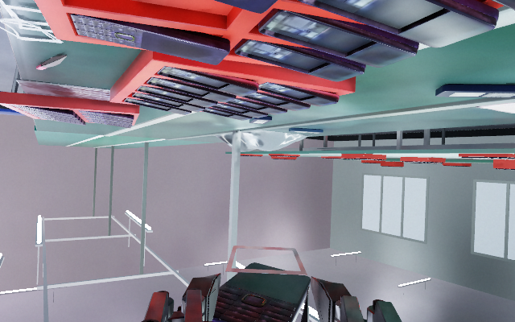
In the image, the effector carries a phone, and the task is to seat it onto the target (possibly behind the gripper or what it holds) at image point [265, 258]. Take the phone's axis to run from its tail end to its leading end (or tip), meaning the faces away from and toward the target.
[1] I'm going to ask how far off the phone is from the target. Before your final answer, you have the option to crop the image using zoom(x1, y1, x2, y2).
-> zoom(170, 112, 380, 322)
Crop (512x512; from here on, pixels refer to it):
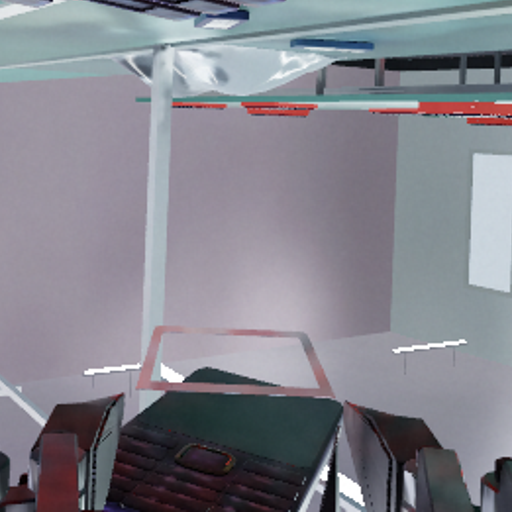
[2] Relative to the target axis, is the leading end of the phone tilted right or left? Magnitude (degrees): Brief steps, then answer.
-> Leading end at (229, 431)
10 mm back along its center line: (222, 465)
If it were straight, that would be at (227, 466)
The difference has a component of 5.1 px left
At about 3.53 px/mm, that's 5.1 / 3.53 = 1.4 mm
Its tail end leans asin(1.4 / 10) = 8° that way, so its leading end points right
So: 8 deg right
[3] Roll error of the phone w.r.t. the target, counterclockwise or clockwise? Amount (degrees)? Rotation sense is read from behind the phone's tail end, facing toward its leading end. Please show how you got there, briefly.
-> Across its leading end, its midline runs from (142, 406) to (320, 456)
Matched to the target, that would run from (137, 413) to (321, 448)
So it's rolled about 15° counterclockwise
So: 15 deg counterclockwise
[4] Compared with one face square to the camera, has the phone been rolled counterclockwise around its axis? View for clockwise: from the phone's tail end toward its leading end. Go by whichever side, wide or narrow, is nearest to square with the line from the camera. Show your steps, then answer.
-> Across its leading end, its midline runs from (142, 406) to (320, 456)
Square to the camera, that would run from (137, 411) to (321, 451)
So it's rolled about 11° counterclockwise
So: Yes
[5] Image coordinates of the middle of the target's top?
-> (232, 356)
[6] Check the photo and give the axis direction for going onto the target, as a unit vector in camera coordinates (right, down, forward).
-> [0.04, -1.00, 0.00]
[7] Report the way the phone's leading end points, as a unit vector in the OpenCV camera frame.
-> [0.18, -0.98, 0.00]
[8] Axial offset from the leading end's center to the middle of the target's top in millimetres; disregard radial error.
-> 21.1 mm
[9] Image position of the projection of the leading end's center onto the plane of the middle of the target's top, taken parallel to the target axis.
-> (231, 356)
